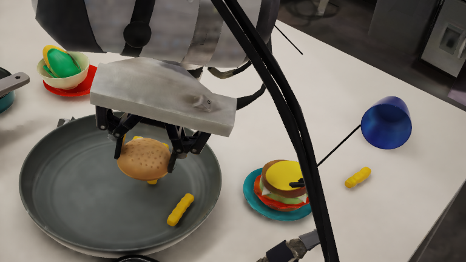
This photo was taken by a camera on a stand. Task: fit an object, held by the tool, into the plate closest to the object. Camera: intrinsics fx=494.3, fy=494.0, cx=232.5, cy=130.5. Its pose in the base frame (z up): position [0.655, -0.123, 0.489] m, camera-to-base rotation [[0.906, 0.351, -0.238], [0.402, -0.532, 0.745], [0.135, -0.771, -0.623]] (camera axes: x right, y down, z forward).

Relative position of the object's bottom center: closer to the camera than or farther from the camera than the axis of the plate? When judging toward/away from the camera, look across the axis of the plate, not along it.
farther
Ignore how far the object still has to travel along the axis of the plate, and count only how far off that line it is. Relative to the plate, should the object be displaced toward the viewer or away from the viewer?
Toward the viewer
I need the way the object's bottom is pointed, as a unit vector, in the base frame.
[-0.13, -0.04, -0.99]
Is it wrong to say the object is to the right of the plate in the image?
No
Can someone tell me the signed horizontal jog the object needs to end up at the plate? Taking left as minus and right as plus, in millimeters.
-24.5 mm
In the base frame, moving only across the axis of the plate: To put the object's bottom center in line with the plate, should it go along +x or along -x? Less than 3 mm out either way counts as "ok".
-x
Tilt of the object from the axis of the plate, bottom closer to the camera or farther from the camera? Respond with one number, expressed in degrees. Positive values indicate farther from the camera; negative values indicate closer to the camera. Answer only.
2.0
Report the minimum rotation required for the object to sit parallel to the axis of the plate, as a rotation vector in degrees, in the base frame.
[2, -7, 0]
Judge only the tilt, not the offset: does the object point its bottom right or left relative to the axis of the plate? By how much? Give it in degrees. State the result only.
left, 7.3 degrees
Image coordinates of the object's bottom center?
[144, 161]
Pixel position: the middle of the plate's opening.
[124, 170]
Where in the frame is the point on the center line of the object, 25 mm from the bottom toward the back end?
[147, 147]
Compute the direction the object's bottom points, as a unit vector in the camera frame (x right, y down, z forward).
[-0.26, 0.74, 0.62]
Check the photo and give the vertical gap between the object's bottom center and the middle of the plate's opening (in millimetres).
11.3 mm
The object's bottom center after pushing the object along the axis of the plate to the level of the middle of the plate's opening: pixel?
[144, 168]
